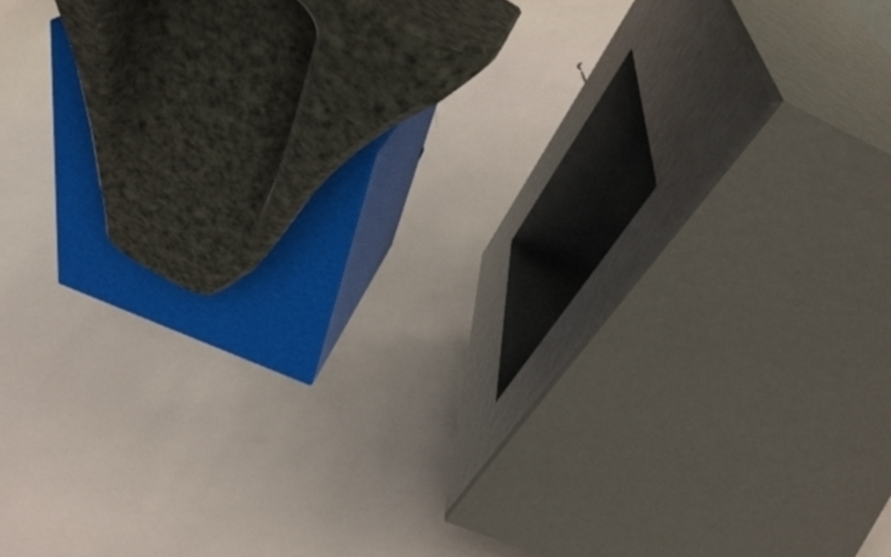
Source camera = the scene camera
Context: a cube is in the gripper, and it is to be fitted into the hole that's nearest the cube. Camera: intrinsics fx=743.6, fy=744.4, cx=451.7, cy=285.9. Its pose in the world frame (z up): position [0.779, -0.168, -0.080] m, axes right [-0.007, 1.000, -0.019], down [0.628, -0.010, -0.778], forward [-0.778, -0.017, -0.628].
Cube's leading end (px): (389, 211)
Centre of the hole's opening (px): (565, 220)
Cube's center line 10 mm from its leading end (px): (338, 191)
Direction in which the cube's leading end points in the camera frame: [0.93, 0.38, 0.00]
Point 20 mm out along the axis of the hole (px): (468, 176)
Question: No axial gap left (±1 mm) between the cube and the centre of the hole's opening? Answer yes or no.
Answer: No
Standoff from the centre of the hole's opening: 31 mm
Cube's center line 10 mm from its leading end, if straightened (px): (338, 189)
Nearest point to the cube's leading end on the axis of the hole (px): (414, 152)
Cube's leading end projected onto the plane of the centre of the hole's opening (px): (537, 275)
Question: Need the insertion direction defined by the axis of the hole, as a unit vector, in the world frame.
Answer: [0.10, 0.90, -0.42]
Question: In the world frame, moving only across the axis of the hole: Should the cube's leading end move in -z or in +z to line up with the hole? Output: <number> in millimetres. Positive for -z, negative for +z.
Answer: -10
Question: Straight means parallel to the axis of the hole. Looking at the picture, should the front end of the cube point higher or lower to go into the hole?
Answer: lower
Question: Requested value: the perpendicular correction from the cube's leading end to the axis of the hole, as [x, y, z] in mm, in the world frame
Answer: [-4.3, 5.0, 9.7]
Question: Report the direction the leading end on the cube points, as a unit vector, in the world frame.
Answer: [0.23, 0.92, -0.31]
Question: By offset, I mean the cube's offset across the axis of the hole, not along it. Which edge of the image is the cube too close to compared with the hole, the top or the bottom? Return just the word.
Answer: bottom
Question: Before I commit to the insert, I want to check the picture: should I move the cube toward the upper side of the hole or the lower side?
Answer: Move it toward the upper side in the picture.
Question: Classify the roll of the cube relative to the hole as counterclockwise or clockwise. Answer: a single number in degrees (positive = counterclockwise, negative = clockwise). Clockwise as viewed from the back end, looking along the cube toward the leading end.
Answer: 1.4
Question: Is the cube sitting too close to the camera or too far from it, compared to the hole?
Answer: Too far
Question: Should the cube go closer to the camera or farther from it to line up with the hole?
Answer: Closer
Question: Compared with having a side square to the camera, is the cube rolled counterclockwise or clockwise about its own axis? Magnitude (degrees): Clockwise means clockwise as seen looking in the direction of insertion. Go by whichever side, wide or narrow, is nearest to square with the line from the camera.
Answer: 33.7° clockwise
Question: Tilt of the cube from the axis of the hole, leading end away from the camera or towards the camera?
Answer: Towards
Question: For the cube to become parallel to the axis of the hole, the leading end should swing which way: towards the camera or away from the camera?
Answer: Away
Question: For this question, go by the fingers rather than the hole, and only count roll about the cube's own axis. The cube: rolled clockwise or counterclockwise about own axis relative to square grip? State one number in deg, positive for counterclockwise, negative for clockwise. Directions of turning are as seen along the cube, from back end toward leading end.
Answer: 1.5
